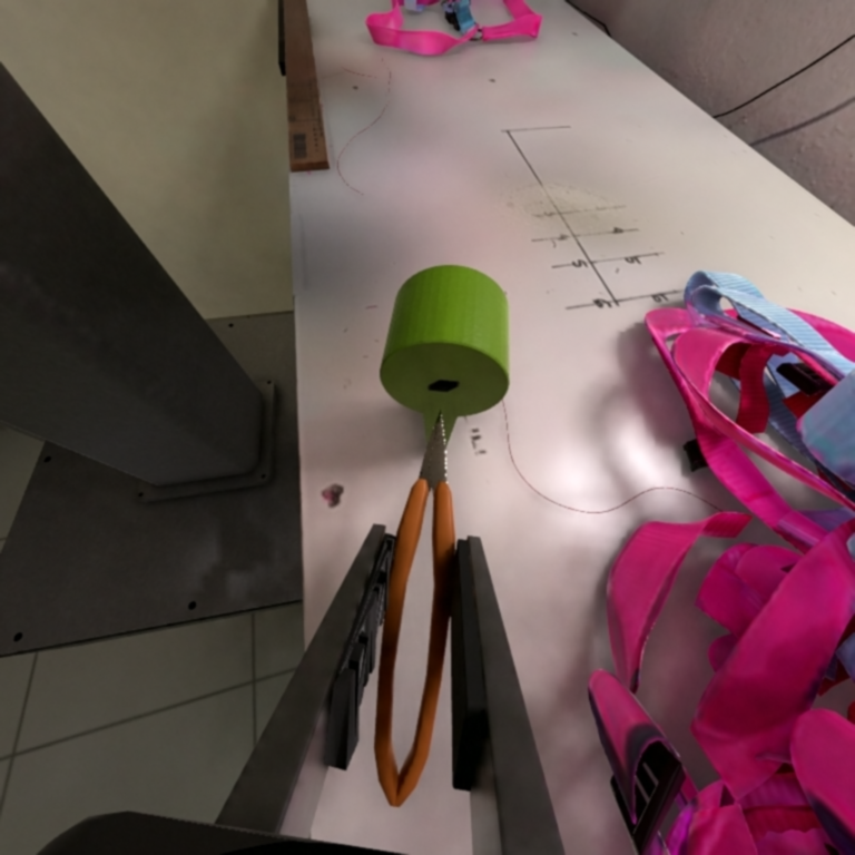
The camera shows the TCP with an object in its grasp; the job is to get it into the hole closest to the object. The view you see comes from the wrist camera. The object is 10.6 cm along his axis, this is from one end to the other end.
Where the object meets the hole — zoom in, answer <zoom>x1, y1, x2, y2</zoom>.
<zoom>350, 350, 510, 510</zoom>
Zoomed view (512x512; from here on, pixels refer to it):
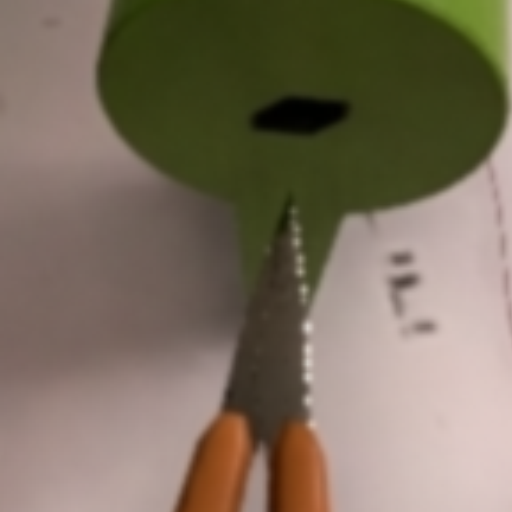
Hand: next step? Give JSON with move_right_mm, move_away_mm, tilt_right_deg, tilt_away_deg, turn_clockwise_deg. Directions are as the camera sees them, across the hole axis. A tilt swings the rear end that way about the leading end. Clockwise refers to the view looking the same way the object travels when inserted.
{"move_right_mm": 0.1, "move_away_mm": -8.1, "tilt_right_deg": 0, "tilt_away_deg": -6, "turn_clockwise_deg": 0}
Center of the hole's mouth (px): (299, 116)
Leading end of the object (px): (290, 191)
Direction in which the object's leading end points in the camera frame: [0.12, -0.93, 0.35]
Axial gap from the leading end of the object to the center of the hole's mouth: 4.8 mm
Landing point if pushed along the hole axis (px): (294, 156)
